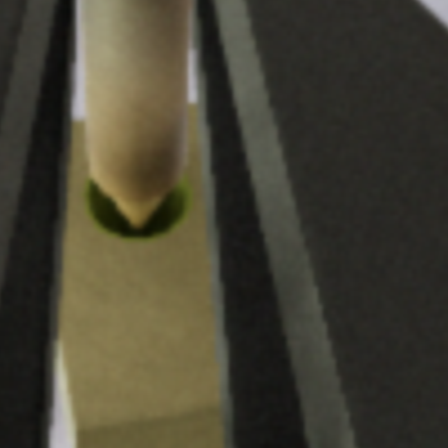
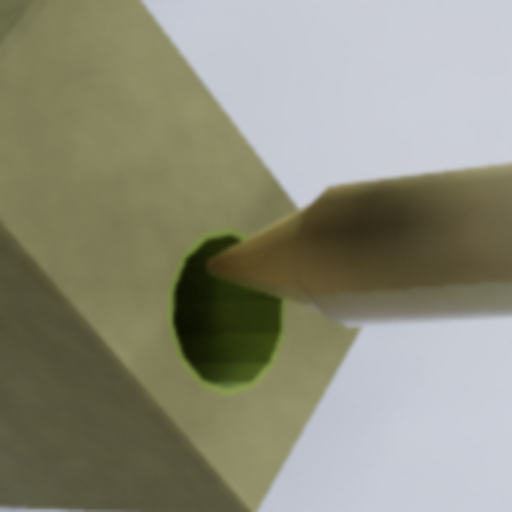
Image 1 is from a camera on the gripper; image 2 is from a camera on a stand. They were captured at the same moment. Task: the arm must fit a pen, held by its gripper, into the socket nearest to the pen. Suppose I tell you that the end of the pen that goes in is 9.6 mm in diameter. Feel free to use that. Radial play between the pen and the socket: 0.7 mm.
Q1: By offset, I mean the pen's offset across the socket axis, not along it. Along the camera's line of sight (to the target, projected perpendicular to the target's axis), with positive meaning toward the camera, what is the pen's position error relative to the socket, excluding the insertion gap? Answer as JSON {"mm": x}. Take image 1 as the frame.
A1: {"mm": 3.9}

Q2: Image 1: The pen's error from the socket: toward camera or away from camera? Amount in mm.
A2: Toward camera, 3.9 mm.
